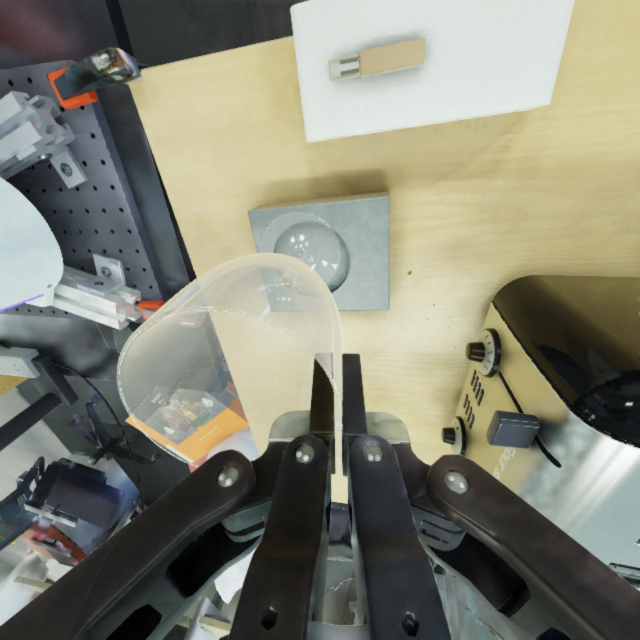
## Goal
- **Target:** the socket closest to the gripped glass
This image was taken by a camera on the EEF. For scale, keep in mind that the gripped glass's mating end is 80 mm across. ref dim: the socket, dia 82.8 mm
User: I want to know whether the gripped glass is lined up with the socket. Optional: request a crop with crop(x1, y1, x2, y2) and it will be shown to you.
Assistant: crop(30, 170, 400, 540)
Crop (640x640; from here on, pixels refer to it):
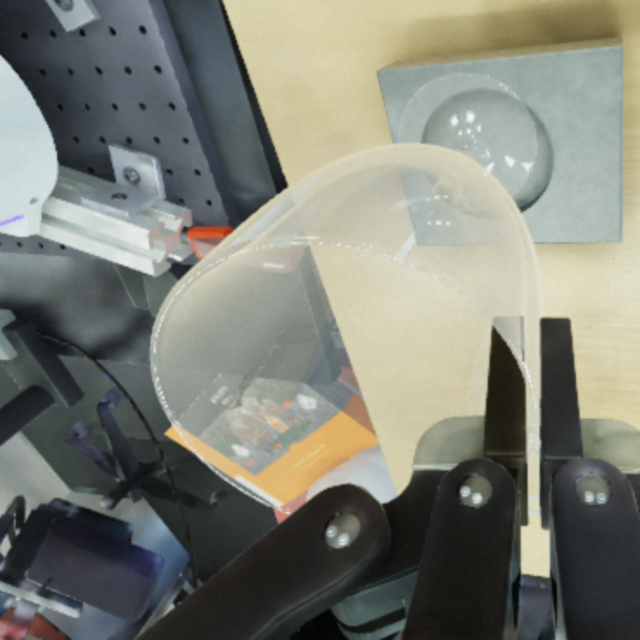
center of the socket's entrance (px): [485, 158]
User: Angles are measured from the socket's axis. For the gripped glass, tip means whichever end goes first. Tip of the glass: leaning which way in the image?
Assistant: Left
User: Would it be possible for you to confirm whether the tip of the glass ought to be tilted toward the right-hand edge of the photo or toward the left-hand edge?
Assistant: It ought to be tilted toward the right-hand edge.
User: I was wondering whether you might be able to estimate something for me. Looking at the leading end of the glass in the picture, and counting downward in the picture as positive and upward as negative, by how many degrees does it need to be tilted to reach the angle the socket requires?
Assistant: -4°
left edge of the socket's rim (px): [420, 154]
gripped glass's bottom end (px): [467, 145]
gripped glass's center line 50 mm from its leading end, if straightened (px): [442, 178]
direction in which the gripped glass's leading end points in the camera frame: [0.06, -0.47, 0.88]
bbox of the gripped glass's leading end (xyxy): [398, 72, 536, 209]
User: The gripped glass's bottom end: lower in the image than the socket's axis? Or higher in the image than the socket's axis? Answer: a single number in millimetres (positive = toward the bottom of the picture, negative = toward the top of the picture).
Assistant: -12
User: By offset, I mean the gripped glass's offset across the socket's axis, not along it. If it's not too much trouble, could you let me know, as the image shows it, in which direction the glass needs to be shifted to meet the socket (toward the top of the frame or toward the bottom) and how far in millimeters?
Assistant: Toward the bottom of the frame, 12 mm
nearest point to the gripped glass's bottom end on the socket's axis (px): [480, 166]
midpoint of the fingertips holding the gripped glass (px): [532, 347]
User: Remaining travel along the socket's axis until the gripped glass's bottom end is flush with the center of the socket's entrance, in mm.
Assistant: Can't tell exactly from this far: roughly 0 to 24 mm. A closer look would help.
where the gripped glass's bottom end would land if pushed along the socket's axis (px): [472, 138]
